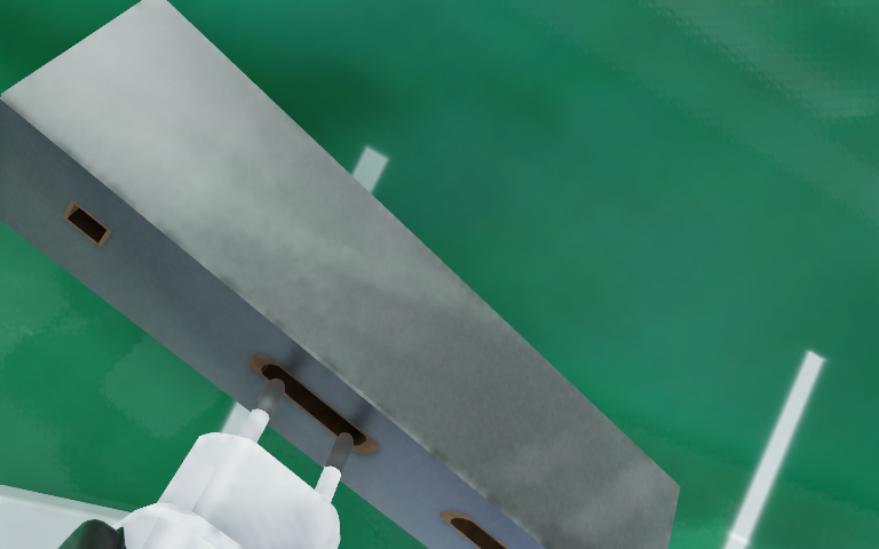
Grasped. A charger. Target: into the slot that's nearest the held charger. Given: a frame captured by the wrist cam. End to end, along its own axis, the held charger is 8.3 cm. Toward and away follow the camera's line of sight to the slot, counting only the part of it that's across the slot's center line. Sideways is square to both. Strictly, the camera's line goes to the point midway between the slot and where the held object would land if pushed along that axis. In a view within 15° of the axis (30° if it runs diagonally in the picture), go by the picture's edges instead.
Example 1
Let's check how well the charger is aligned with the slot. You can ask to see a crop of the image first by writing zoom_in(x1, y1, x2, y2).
zoom_in(120, 249, 420, 549)
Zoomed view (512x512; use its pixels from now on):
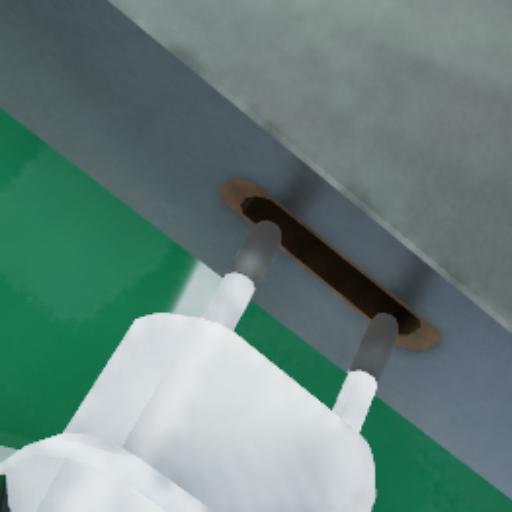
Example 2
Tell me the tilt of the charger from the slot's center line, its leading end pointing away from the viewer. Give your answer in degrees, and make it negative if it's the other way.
16
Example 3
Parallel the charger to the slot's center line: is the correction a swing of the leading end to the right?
yes
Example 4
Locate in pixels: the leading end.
(330, 273)
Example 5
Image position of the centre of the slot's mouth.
(332, 267)
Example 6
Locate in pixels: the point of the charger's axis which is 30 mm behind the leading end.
(225, 494)
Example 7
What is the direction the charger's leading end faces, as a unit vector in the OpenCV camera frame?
[0.20, -0.57, 0.80]
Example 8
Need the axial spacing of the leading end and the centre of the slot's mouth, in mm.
0.6 mm
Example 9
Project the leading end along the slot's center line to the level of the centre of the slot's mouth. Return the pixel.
(332, 269)
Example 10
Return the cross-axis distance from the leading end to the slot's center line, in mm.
0.3 mm
